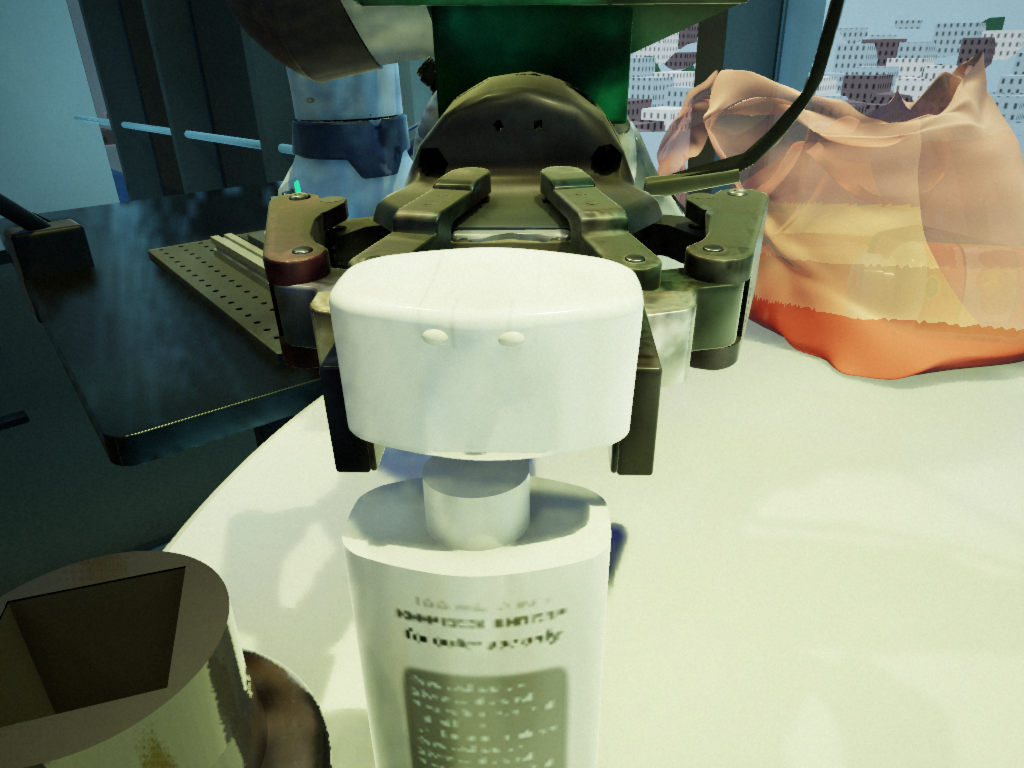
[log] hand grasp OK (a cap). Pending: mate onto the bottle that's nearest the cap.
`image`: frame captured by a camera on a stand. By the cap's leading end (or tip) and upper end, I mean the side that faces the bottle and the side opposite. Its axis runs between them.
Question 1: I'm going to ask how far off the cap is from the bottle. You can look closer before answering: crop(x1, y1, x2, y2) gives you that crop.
crop(280, 170, 690, 580)
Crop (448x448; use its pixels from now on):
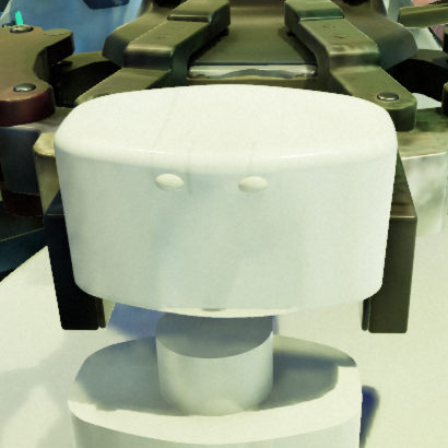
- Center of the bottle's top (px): [213, 325]
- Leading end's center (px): [229, 261]
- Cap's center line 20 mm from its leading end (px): [226, 138]
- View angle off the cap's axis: 59°
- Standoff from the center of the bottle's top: 9 mm
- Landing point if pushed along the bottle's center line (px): [231, 312]
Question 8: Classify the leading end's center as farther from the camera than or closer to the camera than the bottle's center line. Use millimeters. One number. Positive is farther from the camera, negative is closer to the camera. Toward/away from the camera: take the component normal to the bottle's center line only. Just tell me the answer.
3
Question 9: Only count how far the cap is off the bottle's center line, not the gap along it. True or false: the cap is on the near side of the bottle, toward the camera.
False
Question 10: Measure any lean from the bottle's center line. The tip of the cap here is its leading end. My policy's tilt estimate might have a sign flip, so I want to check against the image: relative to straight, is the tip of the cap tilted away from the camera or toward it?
The tip is tilted away from the camera.
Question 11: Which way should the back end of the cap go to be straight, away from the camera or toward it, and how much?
Away from the camera, 3 degrees.
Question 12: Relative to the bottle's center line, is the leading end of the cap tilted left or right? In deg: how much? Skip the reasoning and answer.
0°
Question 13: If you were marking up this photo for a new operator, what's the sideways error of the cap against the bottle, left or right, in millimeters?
Right, 3 mm
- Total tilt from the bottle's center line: 3°
